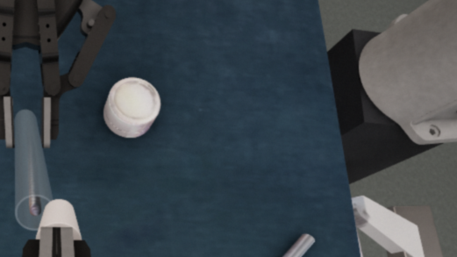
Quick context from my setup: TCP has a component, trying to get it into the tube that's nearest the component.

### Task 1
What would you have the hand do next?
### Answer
Tilt the component's rear end 7° right and 4° to the near side, pivoting on its leading end. Move the component 12 mm left and 1 mm to the far side. Then push it straight in.
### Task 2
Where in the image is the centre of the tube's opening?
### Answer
[35, 213]
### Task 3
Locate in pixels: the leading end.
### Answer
[59, 211]
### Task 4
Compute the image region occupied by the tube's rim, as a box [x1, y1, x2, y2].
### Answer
[17, 197, 52, 229]
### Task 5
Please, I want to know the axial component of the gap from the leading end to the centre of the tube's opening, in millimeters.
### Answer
5 mm
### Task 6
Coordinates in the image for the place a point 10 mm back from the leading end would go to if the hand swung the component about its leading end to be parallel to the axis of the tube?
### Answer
[61, 220]
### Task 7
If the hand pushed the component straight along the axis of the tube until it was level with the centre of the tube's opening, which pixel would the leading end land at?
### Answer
[58, 206]
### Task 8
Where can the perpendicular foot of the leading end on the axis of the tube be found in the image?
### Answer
[35, 218]
